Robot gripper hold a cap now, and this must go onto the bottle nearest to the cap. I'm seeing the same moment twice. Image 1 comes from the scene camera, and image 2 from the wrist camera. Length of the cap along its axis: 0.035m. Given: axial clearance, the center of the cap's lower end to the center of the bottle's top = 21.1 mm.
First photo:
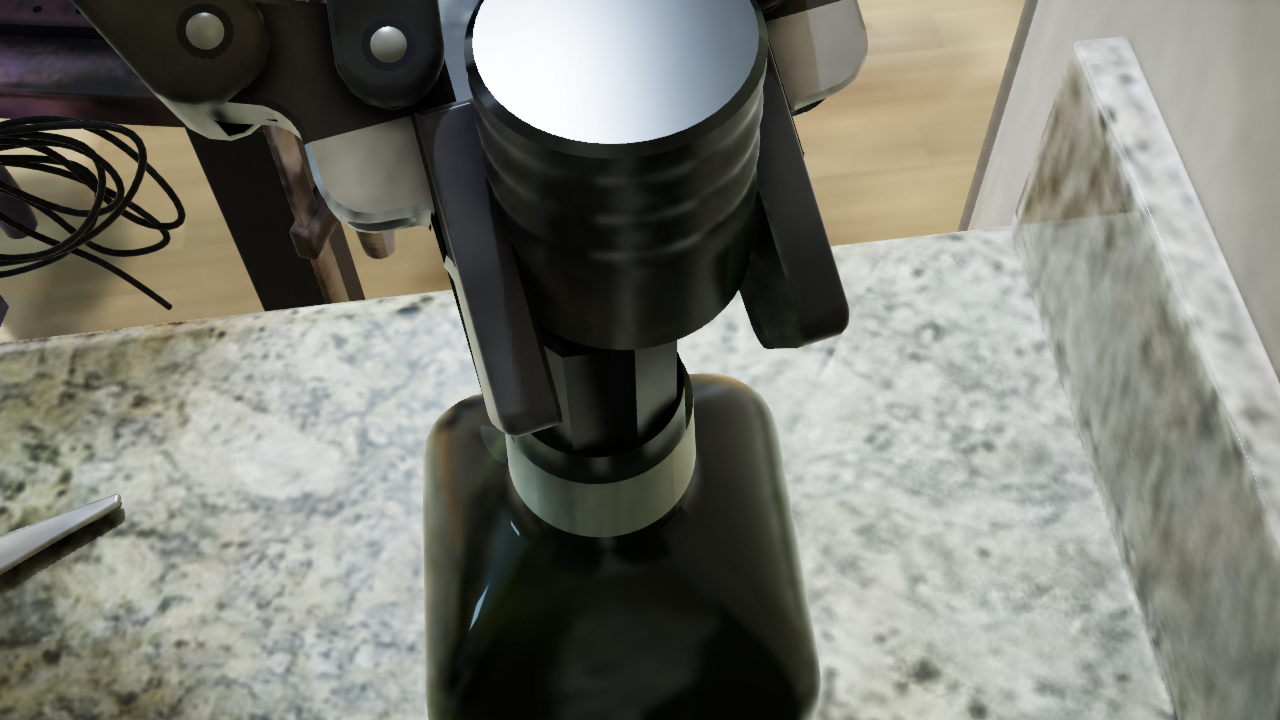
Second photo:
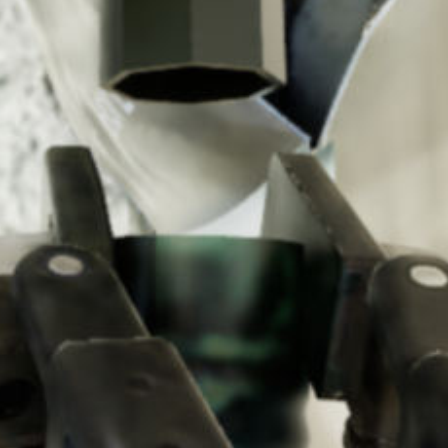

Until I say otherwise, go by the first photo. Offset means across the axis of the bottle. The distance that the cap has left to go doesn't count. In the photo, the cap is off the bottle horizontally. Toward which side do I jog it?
The left side
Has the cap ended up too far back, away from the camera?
No
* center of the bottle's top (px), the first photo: (588, 281)
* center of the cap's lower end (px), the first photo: (624, 243)
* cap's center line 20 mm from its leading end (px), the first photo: (619, 135)
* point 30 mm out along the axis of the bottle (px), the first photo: (576, 138)
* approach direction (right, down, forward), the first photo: [0.02, 0.53, 0.85]
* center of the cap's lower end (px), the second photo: (194, 244)
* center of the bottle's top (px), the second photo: (190, 86)
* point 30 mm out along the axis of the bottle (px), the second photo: (194, 304)
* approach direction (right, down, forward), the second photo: [0.03, -0.98, 0.22]
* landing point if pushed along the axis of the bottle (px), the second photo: (192, 103)
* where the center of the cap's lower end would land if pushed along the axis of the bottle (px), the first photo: (628, 337)
